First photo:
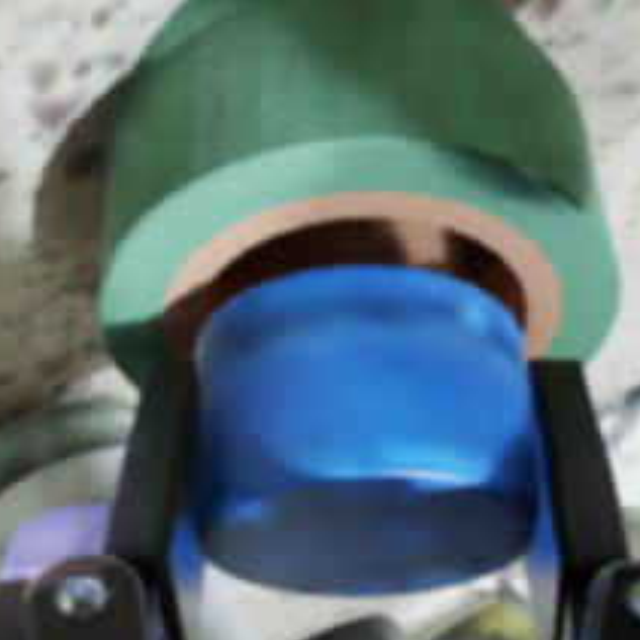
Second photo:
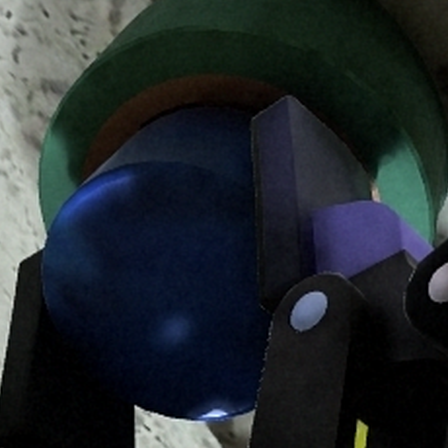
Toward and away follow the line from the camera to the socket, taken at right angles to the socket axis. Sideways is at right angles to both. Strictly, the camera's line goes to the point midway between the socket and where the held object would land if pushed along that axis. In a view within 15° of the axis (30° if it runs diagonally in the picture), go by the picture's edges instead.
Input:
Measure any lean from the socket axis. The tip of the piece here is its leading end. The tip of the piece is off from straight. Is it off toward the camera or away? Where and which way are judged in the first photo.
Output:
toward
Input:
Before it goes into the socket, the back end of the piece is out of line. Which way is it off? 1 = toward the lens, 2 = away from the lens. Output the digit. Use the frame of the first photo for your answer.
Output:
2
